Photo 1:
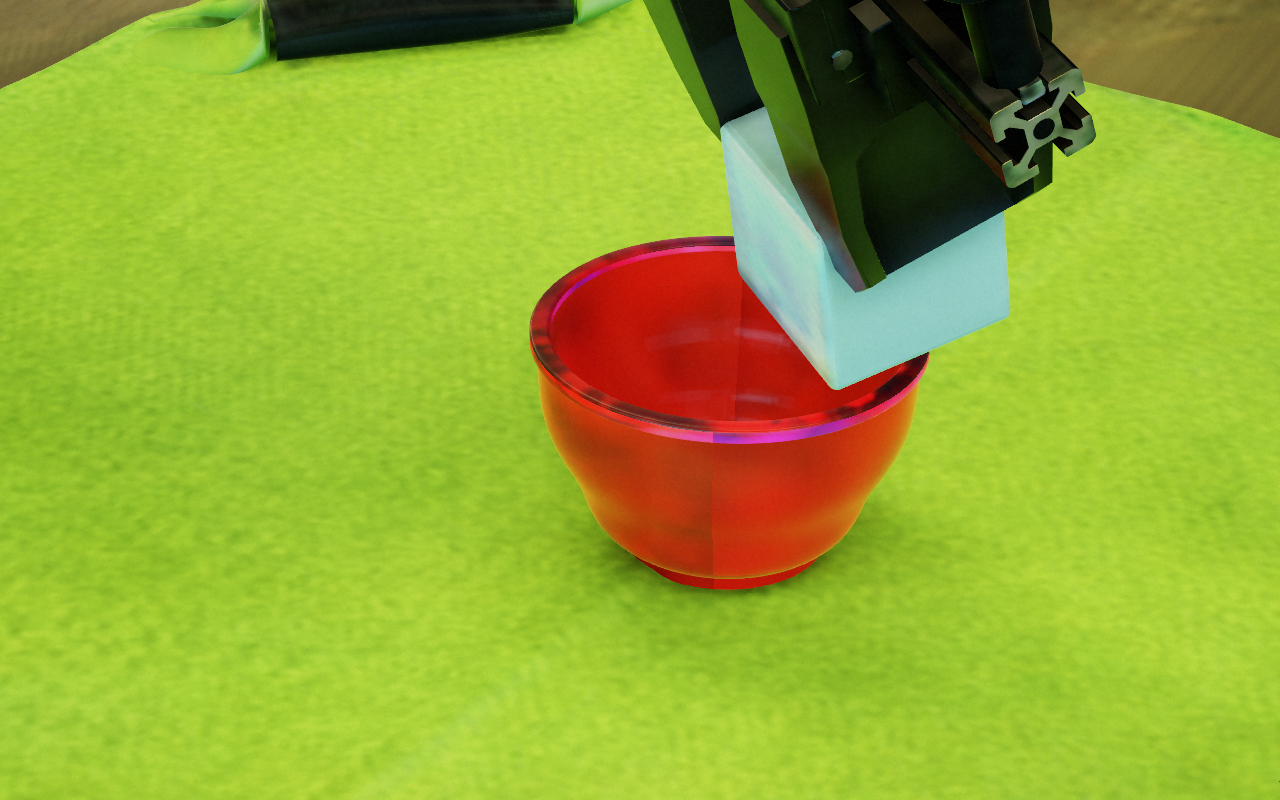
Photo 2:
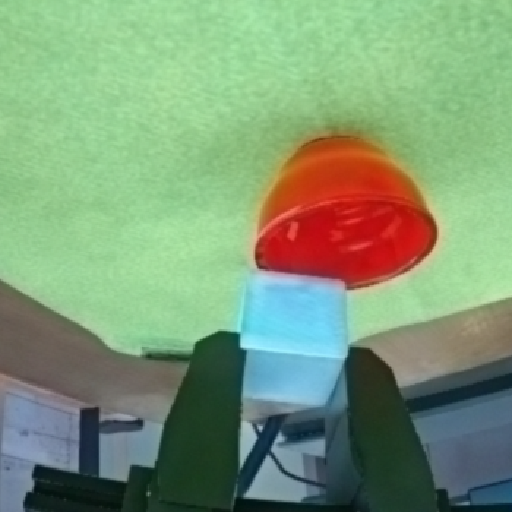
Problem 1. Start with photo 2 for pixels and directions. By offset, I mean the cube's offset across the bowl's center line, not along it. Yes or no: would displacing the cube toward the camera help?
Yes
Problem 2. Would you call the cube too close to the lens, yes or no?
No
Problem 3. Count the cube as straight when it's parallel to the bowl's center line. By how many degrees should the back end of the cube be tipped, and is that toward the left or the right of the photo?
5°, toward the right.
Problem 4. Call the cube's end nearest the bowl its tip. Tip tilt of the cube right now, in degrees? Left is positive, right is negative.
-5°
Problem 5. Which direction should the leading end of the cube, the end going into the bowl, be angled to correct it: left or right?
left
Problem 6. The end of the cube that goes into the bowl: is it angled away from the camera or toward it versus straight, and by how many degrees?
Away from the camera, 15°
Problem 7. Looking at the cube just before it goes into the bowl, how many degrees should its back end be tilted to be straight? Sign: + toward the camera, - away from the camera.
-15°
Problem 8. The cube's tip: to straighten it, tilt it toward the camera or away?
Toward, by 15°.
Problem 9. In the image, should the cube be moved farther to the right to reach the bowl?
Yes
